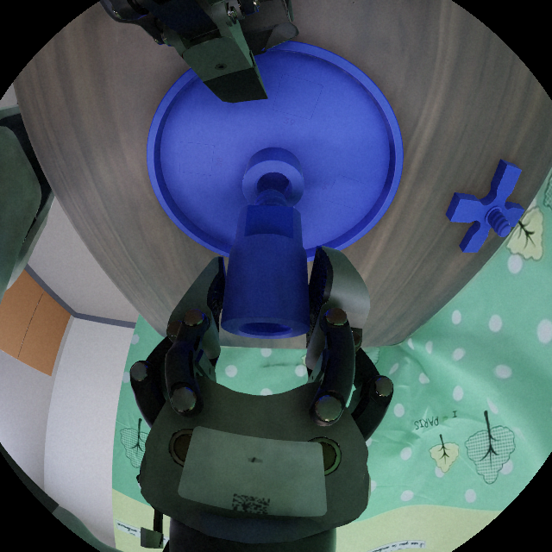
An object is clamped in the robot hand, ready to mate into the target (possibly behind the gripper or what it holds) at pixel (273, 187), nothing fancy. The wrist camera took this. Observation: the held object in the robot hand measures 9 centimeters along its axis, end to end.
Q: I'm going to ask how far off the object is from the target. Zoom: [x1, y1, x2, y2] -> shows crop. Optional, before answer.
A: [170, 160, 330, 320]
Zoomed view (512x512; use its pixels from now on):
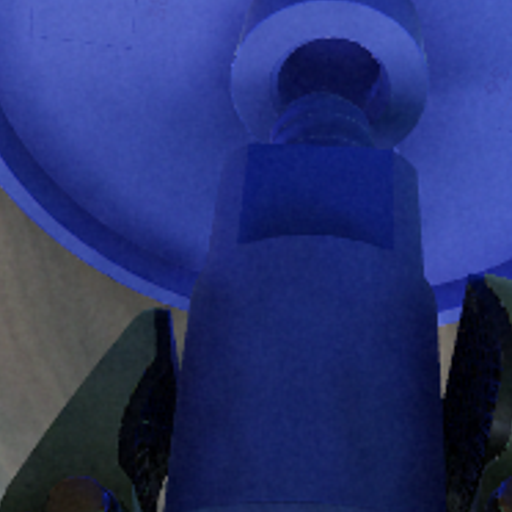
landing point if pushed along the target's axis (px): (323, 107)
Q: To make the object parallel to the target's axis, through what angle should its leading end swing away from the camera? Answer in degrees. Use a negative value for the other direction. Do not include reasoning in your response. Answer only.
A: 9.2
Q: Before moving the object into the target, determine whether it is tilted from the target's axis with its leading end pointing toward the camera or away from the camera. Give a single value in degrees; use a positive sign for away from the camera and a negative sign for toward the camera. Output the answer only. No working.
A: -9.2
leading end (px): (322, 120)
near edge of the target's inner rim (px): (333, 35)
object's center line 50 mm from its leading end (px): (313, 316)
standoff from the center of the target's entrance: 5 mm
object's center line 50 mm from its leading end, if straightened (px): (313, 287)
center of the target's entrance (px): (330, 87)
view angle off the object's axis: 42.4°
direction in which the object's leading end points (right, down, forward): [0.02, -0.88, 0.47]
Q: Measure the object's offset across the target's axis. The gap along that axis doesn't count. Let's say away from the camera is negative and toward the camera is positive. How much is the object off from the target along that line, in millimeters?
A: -5 mm
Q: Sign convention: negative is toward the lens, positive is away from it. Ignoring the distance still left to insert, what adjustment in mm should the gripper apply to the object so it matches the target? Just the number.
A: -5
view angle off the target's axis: 30.7°
